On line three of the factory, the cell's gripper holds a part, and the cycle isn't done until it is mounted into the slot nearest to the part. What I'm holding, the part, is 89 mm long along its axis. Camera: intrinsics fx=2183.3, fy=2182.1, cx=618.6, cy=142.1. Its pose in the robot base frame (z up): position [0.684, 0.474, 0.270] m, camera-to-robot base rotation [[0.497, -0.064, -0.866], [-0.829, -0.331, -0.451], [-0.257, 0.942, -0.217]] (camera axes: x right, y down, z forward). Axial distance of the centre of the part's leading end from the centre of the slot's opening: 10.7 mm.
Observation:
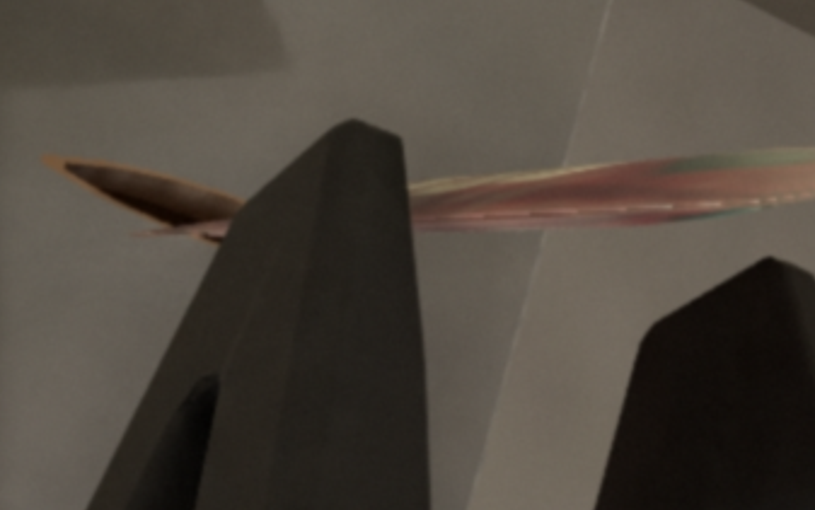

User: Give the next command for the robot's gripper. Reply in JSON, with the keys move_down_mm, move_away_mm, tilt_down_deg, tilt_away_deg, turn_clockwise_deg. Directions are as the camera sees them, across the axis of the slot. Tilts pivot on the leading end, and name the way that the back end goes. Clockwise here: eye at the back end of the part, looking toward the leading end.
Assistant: {"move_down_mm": -0.2, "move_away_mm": -0.1, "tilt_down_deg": -1, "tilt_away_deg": 0, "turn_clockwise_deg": 0}
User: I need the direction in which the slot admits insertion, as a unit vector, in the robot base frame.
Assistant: [-1.00, 0.00, 0.00]
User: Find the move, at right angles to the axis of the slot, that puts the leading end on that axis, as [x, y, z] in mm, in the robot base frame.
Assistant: [0.0, 0.2, -0.1]
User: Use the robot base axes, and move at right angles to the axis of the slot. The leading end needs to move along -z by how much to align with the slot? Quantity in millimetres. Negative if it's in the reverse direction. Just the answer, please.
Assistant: +0.1
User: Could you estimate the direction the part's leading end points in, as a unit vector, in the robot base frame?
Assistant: [-1.00, 0.00, -0.01]
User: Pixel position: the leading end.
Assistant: (266, 215)
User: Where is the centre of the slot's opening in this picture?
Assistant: (217, 218)
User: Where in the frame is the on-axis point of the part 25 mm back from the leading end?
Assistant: (400, 206)
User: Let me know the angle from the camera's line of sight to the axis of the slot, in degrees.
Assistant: 19
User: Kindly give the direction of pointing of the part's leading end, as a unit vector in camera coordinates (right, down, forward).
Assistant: [-0.50, 0.05, 0.87]
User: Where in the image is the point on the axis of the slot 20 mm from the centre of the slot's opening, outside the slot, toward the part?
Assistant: (310, 208)
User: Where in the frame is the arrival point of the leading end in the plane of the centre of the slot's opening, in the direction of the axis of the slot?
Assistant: (219, 220)
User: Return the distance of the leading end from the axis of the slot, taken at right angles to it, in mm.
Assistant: 0.2
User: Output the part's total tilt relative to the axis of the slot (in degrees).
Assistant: 1
